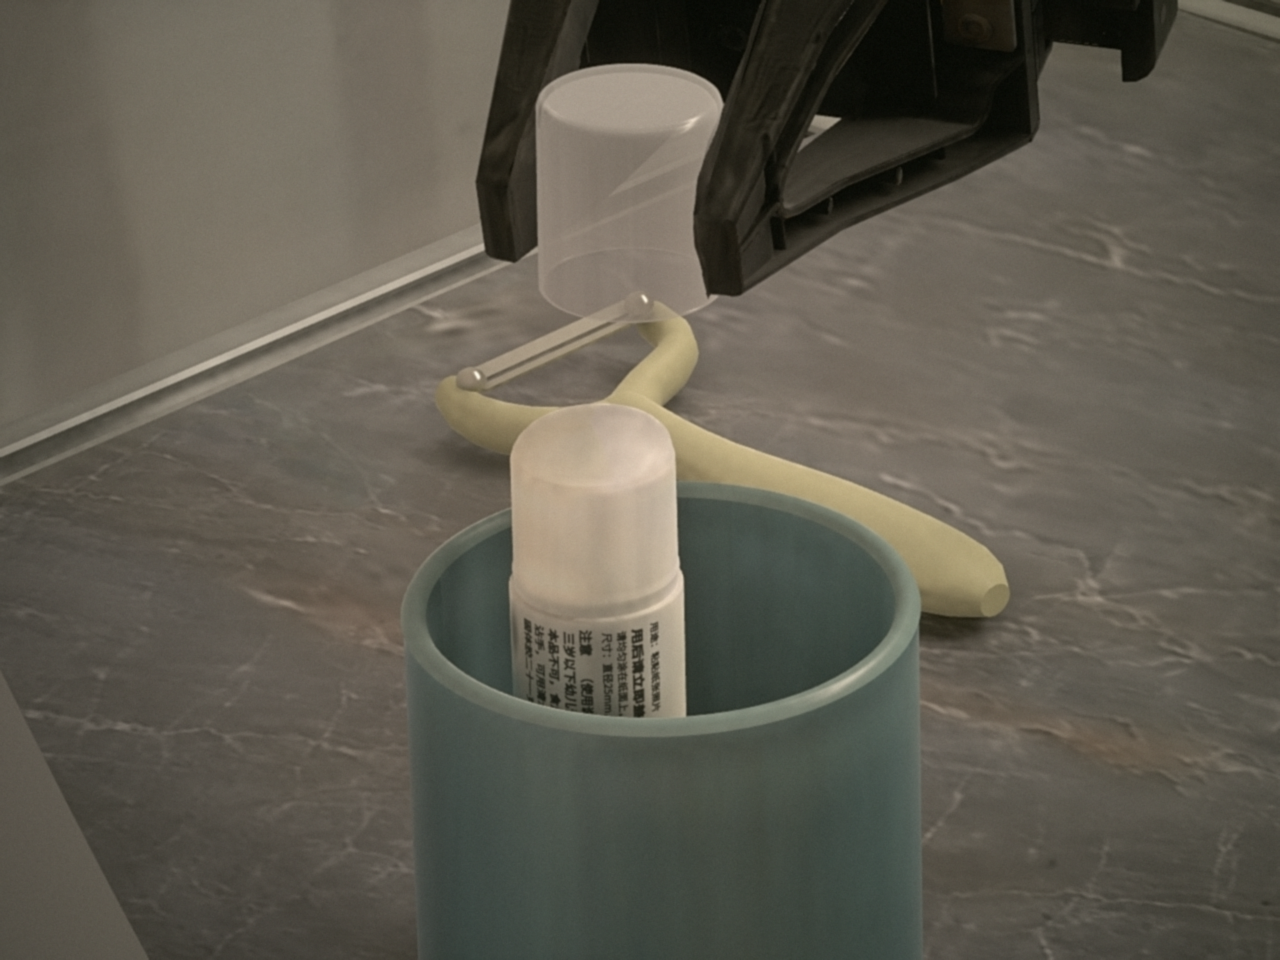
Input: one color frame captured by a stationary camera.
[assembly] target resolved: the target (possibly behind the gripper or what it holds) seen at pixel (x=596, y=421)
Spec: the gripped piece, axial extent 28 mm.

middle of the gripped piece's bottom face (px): (631, 284)
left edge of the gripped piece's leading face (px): (538, 285)
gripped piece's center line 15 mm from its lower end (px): (630, 183)
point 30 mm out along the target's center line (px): (589, 226)
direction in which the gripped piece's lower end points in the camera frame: [0.01, 0.89, 0.45]
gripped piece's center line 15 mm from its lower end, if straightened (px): (628, 183)
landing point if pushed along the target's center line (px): (636, 440)
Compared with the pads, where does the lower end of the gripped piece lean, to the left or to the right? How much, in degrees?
0 degrees
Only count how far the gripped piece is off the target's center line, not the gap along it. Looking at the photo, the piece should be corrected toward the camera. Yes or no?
No
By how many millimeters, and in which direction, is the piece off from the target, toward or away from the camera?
6.6 mm toward the camera
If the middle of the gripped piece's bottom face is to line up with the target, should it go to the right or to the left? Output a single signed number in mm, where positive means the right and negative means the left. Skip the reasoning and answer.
-5.5
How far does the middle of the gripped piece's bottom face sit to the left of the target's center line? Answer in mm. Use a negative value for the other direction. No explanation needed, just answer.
-5.5
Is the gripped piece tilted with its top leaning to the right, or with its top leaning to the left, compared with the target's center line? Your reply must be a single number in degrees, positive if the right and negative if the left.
1
